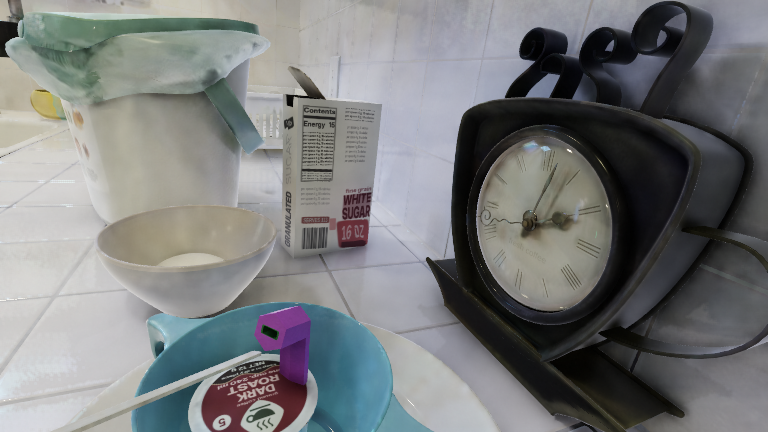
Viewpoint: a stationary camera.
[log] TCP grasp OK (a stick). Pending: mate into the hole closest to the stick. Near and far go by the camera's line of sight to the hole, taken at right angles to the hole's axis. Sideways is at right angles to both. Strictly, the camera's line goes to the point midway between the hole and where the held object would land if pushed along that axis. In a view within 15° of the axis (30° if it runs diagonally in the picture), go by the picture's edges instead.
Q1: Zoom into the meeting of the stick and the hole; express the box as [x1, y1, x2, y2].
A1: [190, 280, 310, 400]
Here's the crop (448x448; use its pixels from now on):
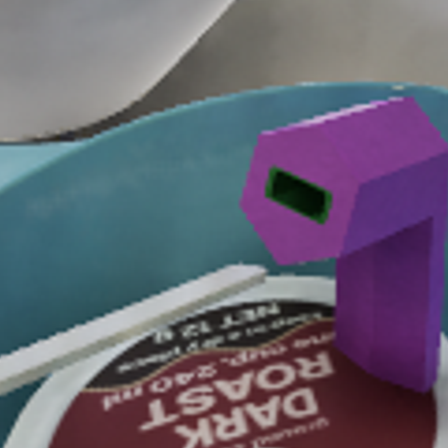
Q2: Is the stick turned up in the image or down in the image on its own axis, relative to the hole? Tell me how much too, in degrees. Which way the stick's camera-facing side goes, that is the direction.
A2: 19° up
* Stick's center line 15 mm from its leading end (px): (128, 322)
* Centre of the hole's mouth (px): (298, 194)
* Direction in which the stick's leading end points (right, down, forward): [0.43, 0.04, 0.90]
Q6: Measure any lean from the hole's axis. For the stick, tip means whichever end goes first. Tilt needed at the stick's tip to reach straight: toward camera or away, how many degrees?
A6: Away, 5°
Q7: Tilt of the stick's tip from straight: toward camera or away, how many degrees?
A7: Toward, 5°
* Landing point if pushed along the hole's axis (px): (255, 270)
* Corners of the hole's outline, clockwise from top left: (276, 169), (327, 193), (320, 220), (269, 195)
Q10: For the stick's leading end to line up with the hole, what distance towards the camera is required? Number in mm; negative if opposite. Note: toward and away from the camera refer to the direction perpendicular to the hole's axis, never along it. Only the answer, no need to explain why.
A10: 8
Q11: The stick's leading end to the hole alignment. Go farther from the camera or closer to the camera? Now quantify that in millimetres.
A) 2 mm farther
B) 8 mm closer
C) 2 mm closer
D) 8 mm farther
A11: B
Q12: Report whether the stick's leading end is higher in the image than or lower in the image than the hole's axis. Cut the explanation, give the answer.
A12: Lower
